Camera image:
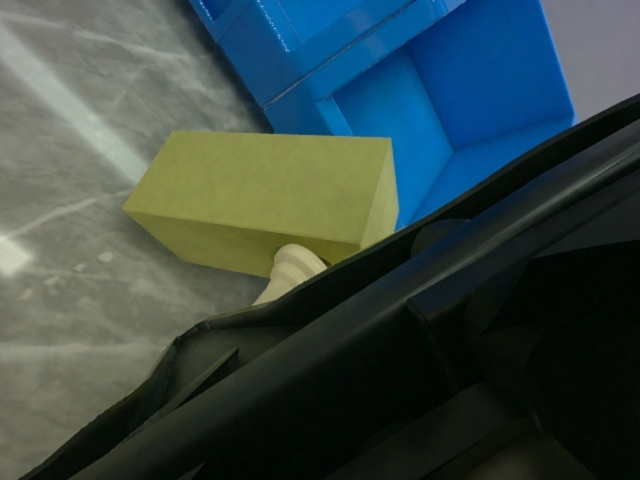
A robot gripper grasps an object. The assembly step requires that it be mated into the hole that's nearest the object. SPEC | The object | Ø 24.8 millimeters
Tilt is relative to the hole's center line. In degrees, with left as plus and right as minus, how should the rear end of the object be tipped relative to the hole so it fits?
-25°
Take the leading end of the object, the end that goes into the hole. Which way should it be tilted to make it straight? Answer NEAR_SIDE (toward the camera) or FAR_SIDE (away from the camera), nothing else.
NEAR_SIDE
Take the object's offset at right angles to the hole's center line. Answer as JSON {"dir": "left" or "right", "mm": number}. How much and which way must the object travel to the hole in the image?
{"dir": "left", "mm": 2.7}
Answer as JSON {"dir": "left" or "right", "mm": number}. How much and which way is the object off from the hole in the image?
{"dir": "right", "mm": 2.7}
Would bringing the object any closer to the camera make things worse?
Yes
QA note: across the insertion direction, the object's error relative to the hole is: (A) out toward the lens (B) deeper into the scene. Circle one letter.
A
